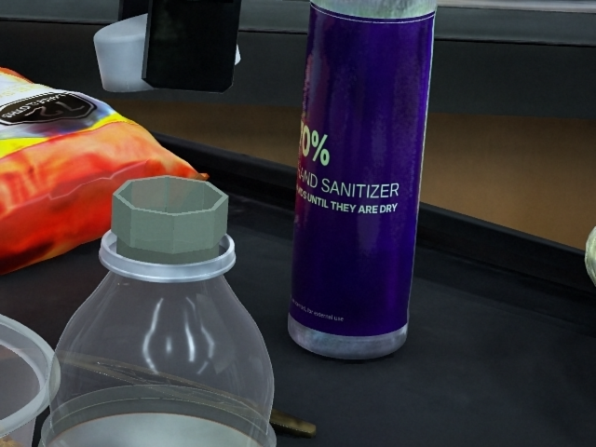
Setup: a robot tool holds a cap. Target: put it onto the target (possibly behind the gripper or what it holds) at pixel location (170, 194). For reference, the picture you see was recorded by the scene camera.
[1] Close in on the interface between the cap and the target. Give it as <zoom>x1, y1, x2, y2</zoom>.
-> <zoom>30, 10, 270, 250</zoom>
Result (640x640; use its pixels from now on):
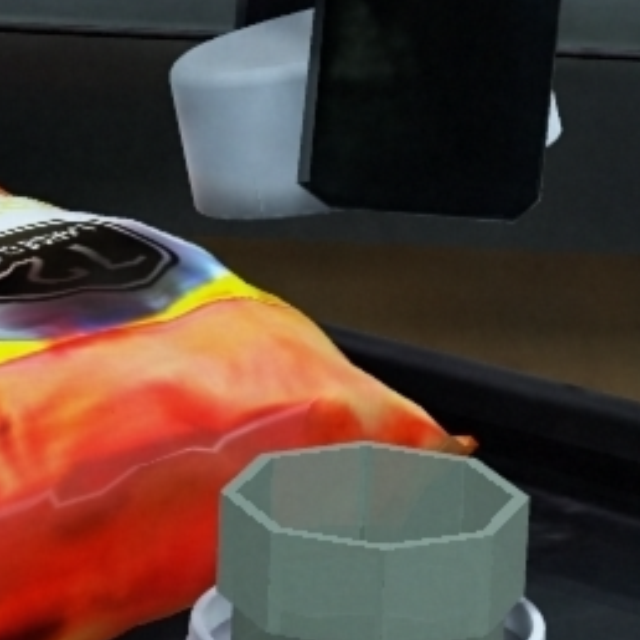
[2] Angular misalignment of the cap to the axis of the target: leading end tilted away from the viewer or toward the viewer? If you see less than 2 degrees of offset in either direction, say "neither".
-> Toward
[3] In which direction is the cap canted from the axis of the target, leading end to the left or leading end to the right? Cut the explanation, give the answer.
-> Right
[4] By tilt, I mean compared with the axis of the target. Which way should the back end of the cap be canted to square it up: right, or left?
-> It should be canted right.
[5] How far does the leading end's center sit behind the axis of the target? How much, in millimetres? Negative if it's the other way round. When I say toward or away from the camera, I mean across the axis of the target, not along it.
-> -1.3
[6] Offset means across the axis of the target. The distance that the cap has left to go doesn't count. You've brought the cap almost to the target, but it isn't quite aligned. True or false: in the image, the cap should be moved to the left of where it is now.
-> False
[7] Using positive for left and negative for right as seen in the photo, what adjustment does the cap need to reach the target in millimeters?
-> -1.1 mm
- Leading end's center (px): (379,170)
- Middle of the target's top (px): (376,493)
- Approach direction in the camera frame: [-0.06, 0.93, 0.35]
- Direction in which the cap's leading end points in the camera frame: [0.20, 0.95, 0.25]
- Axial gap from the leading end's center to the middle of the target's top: 32.1 mm
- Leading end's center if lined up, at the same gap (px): (390,167)
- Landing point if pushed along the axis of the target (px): (364,497)
